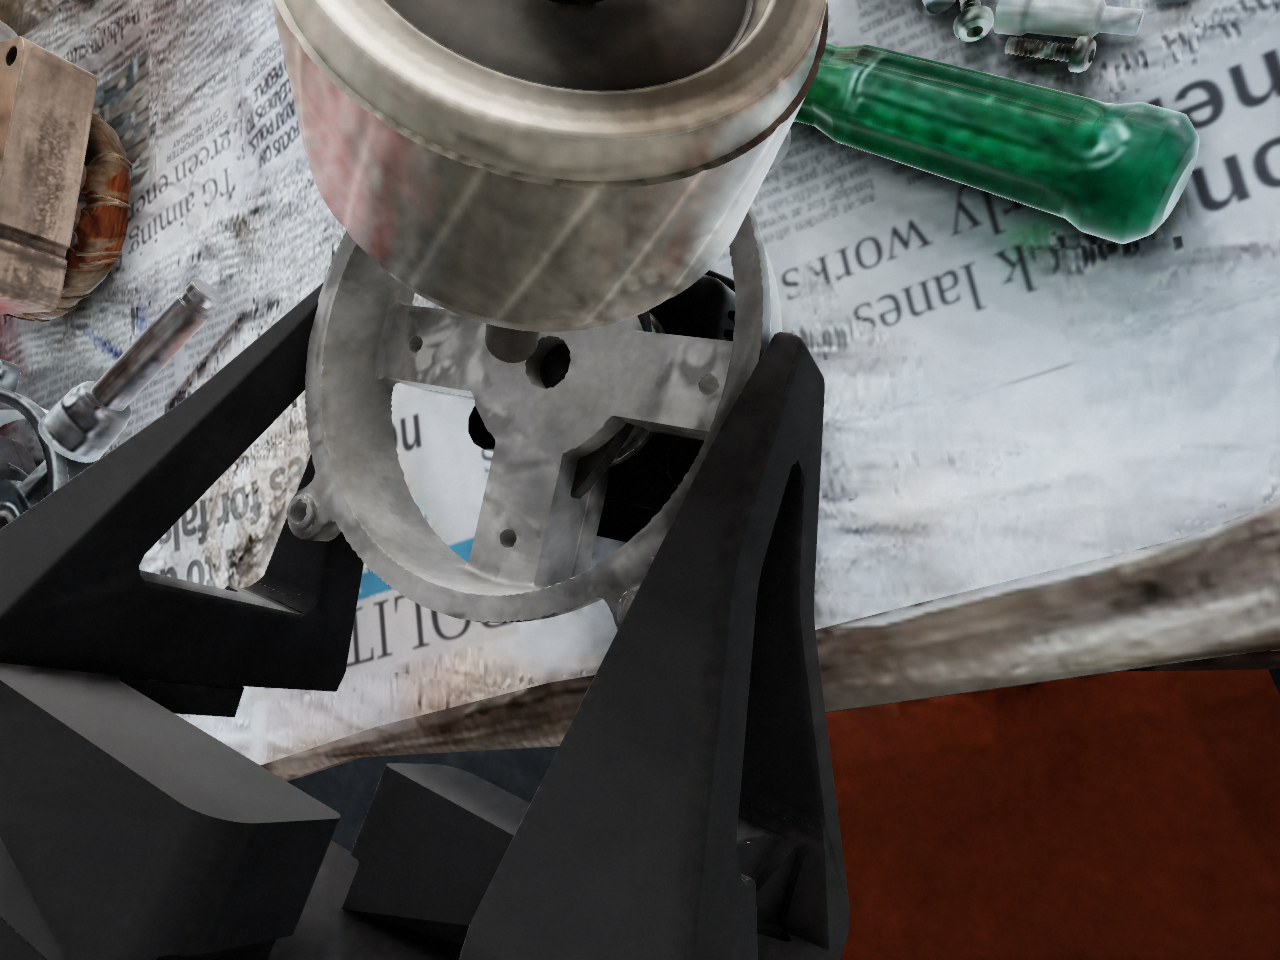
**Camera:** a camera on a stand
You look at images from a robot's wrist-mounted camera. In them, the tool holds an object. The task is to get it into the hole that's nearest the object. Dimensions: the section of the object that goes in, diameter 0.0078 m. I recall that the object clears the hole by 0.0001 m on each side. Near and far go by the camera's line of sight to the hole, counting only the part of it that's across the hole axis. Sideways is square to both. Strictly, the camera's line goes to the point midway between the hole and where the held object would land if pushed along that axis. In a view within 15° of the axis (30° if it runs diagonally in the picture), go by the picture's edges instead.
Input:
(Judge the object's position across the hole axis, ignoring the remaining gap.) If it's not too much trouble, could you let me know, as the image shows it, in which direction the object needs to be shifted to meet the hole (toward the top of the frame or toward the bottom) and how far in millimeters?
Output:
Toward the bottom of the frame, 0.9 mm

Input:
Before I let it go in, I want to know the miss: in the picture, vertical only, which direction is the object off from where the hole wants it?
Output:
Up

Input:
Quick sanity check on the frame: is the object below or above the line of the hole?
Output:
Above

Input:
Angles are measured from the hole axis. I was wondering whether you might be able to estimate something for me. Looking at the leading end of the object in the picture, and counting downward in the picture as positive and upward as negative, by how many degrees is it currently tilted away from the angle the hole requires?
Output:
+27.6°

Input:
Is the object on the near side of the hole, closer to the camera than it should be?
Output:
No

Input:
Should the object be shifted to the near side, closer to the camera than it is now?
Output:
Yes

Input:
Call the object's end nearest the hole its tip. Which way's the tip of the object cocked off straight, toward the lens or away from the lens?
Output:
Away

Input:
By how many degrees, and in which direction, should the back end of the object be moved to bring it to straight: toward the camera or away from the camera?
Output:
31.3°, away from the camera

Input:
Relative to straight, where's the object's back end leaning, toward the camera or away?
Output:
It's leaning toward the camera.
